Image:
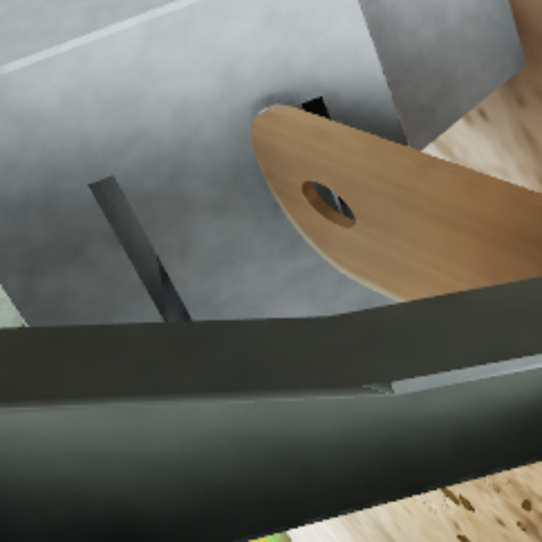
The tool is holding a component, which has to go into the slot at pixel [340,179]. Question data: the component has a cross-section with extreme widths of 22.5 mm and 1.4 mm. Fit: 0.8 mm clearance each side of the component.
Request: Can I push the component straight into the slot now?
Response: No. Swing the component's back end 27° left and 12° to the far side, pivoting on its leading end. Move the component 8 mm right and 6 mm to the far side. Then push it straight in.
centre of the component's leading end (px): (268, 172)
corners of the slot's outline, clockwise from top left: (296, 105), (321, 95), (381, 247), (358, 256)
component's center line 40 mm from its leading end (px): (500, 271)
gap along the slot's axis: 2 mm
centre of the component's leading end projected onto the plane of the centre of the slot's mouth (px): (264, 160)
